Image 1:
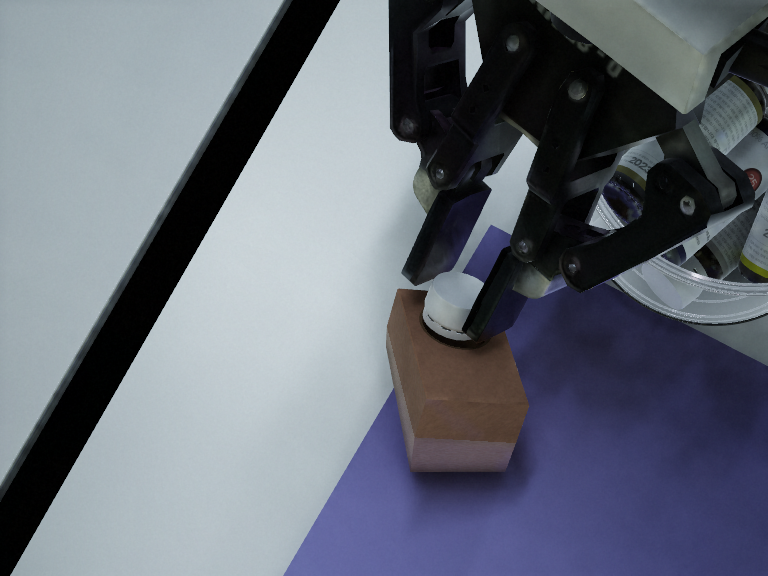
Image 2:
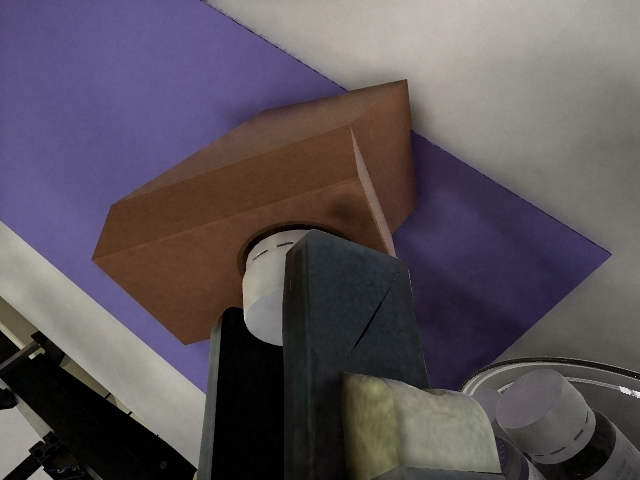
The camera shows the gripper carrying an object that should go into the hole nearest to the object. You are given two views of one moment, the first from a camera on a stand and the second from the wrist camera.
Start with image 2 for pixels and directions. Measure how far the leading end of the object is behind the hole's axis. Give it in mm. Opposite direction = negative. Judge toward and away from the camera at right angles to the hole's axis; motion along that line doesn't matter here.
-1.6
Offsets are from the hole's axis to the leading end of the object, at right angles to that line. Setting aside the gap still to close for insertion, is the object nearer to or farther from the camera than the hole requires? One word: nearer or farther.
nearer
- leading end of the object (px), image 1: (451, 321)
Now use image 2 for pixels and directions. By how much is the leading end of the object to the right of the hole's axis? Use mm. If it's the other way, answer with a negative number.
-0.2
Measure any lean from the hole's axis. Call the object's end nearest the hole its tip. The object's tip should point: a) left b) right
b
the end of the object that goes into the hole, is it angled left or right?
left
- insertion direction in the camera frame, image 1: [-0.22, 0.78, 0.58]
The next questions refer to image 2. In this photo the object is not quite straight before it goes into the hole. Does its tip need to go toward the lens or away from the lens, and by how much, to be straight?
Away from the lens, 2.0°
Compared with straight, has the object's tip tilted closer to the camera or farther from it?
Closer to the camera.
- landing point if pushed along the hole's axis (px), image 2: (297, 259)
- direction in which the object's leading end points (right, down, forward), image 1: [-0.26, 0.79, 0.55]
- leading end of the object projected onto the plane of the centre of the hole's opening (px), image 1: (451, 324)
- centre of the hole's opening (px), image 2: (298, 264)
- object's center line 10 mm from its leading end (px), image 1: (460, 298)
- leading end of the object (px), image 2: (297, 263)
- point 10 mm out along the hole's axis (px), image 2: (299, 303)
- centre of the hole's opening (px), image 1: (455, 325)
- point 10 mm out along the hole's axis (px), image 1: (462, 302)
